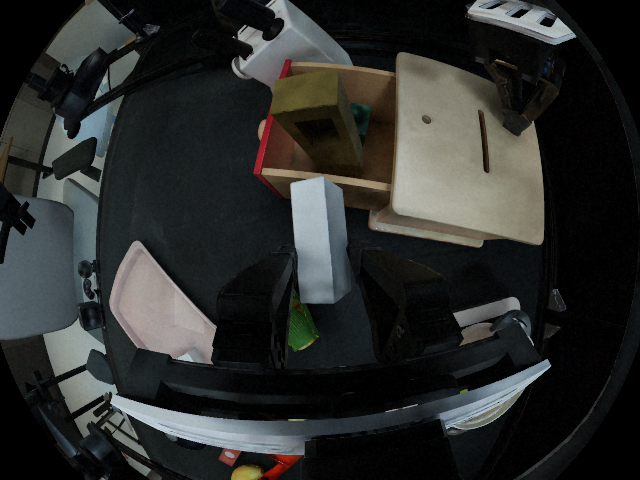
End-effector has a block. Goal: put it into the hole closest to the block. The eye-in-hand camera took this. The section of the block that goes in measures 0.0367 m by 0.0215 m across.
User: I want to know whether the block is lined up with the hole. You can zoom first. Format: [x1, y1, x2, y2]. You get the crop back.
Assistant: [190, 90, 450, 350]
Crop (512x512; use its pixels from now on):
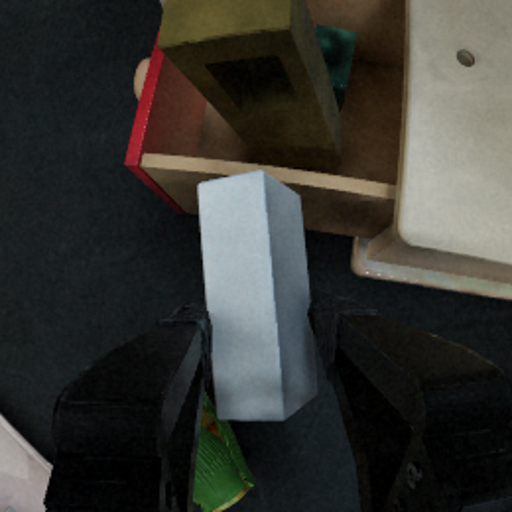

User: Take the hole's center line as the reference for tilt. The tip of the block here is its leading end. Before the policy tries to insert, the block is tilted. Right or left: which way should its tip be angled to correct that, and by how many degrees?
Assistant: Right, 7 degrees

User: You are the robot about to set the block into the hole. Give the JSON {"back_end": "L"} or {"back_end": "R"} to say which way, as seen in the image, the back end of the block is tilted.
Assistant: {"back_end": "R"}

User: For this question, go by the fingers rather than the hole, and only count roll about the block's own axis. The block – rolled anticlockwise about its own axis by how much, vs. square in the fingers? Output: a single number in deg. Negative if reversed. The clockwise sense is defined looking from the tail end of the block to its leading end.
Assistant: +26

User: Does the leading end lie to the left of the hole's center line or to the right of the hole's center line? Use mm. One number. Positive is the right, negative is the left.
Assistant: 0.0

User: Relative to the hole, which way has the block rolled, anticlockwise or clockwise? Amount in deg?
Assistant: 6° anticlockwise

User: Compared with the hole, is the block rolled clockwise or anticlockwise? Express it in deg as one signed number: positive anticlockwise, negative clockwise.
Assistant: +6

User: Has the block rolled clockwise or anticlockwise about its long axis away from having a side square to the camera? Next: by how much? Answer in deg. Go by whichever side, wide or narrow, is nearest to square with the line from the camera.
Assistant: 22° anticlockwise

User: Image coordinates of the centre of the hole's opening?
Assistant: x=257, y=87

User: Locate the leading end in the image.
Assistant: x=252, y=188

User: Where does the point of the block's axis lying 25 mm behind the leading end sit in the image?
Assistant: x=259, y=264

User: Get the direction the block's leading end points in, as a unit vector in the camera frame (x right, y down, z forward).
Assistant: [-0.09, -1.00, 0.03]

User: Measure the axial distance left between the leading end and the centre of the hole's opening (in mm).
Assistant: 37.5

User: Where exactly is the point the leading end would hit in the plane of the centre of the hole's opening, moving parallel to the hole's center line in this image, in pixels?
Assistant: x=257, y=86

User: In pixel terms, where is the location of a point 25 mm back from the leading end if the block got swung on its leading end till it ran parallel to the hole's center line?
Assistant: x=249, y=264

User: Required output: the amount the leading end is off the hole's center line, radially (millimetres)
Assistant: 0.6
